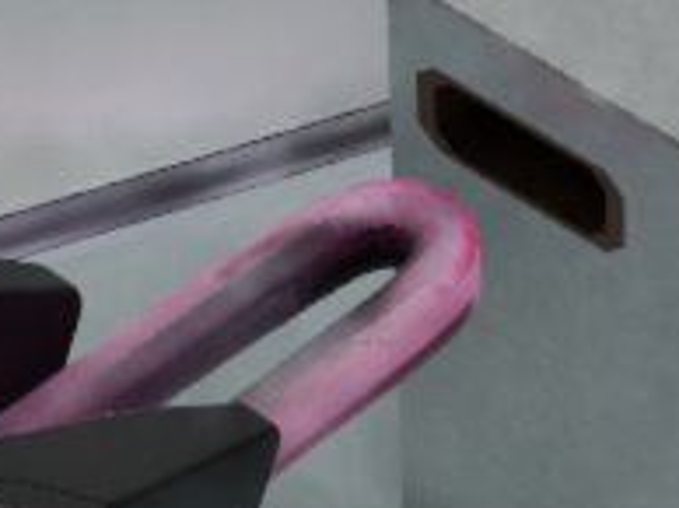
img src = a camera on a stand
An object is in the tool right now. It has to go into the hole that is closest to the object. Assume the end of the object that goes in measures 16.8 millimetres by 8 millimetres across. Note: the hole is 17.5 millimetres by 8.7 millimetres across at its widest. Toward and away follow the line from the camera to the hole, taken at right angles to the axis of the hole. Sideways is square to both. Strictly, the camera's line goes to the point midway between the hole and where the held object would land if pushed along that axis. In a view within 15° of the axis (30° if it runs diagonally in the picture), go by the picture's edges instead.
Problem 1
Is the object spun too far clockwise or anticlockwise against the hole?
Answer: anticlockwise
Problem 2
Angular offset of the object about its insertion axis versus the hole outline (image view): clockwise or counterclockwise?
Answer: counterclockwise
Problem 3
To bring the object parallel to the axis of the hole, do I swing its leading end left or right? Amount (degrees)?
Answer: 7° left
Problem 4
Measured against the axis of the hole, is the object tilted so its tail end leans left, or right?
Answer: Left
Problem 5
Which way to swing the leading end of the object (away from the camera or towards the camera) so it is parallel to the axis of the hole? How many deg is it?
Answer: 0°
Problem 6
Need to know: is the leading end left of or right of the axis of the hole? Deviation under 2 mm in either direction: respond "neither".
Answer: neither
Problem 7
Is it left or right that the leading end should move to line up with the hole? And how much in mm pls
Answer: 0.7 mm right
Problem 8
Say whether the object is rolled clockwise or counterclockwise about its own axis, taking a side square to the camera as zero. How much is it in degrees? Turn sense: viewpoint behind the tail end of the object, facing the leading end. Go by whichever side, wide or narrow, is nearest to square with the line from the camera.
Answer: 36° counterclockwise
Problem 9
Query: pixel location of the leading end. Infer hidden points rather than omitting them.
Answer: (453, 215)
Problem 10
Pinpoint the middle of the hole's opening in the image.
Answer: (520, 160)
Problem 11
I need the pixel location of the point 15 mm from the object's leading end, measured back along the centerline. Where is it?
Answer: (319, 316)
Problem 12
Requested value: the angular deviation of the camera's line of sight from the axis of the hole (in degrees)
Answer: 61
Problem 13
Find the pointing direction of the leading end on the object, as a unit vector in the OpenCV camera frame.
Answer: [0.68, -0.52, 0.52]
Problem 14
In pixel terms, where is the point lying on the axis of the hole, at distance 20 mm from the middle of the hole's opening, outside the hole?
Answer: (365, 316)
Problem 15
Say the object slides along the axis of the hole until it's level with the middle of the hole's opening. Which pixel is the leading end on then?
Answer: (520, 148)
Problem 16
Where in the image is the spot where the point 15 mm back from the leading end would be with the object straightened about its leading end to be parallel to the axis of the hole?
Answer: (335, 333)
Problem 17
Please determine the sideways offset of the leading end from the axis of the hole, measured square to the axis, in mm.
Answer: 1.6
